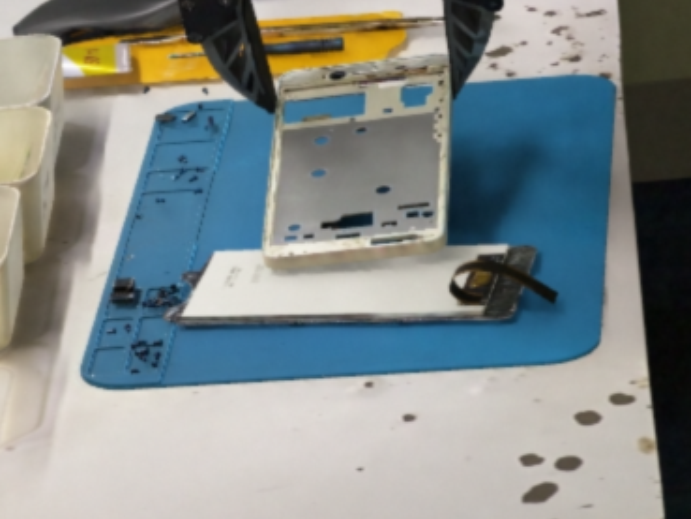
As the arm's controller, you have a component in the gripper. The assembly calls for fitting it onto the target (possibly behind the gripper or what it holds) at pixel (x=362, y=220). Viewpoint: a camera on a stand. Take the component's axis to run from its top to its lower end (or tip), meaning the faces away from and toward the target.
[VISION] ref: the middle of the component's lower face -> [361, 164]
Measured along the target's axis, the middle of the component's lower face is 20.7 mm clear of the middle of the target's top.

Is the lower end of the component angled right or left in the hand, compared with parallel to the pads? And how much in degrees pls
Unclear from this view: somewhere between 5° left and 27° right. I'd look again from closer, or from another side.
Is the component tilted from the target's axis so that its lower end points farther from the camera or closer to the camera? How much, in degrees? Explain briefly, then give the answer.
If it were straight, the component would be seen about 69° from end-on
It's seen about 59° from end-on
Its top leans 69 - 59 = 10° closer to the camera, so its lower end points farther from the camera
So: Farther, 10°
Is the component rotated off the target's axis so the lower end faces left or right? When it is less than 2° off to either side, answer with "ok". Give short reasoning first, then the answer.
Lower end at [361, 164]
10 mm back along its center line: [357, 143]
If it were straight, that would be at [359, 141]
The difference has a component of 1.4 px left
At about 2.44 px/mm, that's 1.4 / 2.44 = 0.6 mm
Its top leans asin(0.6 / 10) = 3° that way, so its lower end points right
So: Right
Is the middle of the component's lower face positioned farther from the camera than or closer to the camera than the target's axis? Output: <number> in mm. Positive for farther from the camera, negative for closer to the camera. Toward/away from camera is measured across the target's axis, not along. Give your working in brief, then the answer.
Lower end at [361, 164], target at [362, 220]
Gap along the axis ≈ 20.7 mm
Pushed straight on, it lands at [366, 210]
Its miss has a component of 9.3 px farther from the camera
Scale that way ≈ 0.91 px/mm
Offset = 9.3 / 0.91 = 10.2 mm
So: +10.2
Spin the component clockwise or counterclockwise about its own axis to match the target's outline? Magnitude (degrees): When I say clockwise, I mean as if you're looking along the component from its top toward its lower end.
Clockwise, 1°
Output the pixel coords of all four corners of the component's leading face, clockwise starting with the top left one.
[280, 82], [454, 62], [448, 251], [262, 272]
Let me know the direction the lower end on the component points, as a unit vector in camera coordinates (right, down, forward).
[0.18, 0.85, 0.49]
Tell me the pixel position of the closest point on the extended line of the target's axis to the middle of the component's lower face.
[357, 173]
